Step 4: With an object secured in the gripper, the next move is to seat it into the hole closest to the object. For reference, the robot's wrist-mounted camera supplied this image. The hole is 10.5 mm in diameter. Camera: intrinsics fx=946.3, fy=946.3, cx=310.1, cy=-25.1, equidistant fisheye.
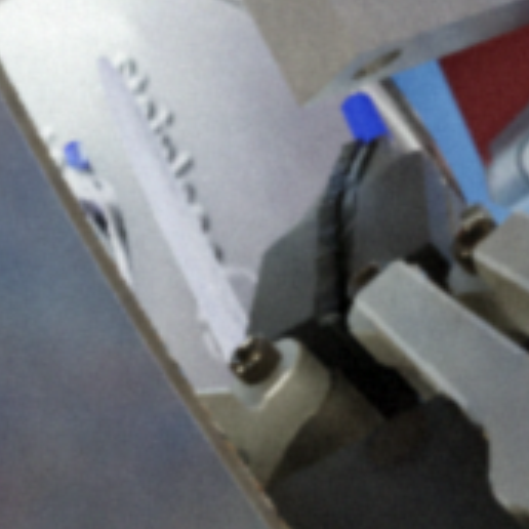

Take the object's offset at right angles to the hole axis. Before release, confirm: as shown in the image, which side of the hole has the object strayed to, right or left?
Left
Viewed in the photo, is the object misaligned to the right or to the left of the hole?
Left
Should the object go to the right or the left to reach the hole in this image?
The right
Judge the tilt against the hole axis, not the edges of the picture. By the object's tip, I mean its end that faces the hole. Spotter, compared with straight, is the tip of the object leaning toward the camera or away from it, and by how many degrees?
Away from the camera, 14°
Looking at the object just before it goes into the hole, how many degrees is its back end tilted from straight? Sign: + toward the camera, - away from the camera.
+14°
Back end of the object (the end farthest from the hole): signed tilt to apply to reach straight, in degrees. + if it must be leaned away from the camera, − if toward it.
14°
